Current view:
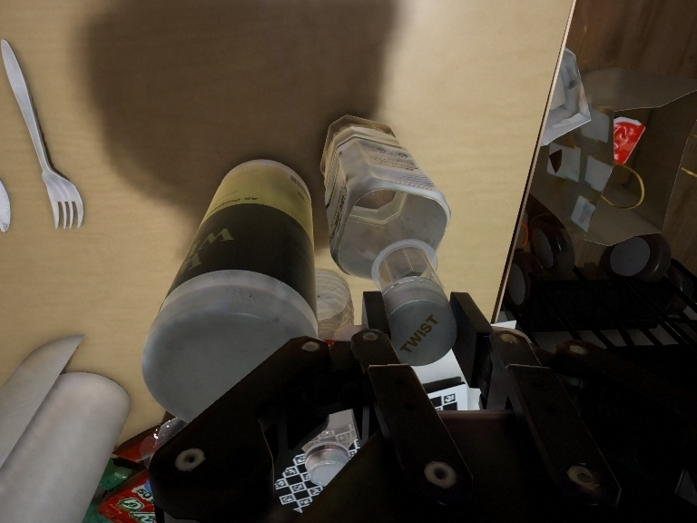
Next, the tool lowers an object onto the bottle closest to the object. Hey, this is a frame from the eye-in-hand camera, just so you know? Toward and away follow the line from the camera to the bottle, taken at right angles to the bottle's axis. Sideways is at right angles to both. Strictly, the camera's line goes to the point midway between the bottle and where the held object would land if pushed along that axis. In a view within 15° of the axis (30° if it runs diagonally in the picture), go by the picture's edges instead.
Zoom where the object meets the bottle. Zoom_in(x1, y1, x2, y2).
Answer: zoom_in(320, 230, 470, 380)
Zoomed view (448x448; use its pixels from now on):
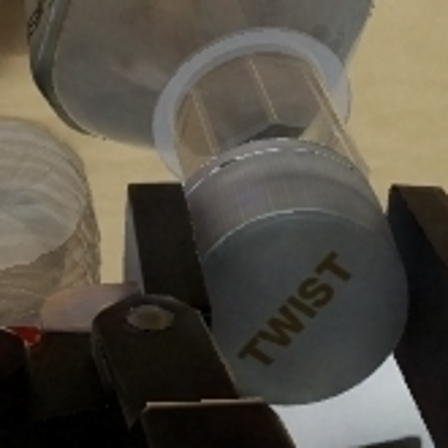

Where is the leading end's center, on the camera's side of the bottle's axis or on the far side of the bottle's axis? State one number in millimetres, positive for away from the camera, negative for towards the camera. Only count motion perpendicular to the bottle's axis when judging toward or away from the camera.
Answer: 2.9

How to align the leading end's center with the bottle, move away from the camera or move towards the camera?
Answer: Towards

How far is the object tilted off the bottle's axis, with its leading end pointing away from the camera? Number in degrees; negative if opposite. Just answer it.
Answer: 13

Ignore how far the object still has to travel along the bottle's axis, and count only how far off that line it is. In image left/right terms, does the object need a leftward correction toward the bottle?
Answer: No

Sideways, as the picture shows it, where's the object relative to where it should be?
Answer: Too far left
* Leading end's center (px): x=270, y=237
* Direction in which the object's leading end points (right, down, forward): [-0.02, -0.33, 0.94]
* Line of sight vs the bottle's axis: 39 degrees
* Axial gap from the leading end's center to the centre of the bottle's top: 5.9 mm
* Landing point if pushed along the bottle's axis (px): x=261, y=212
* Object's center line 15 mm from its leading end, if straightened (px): x=296, y=305
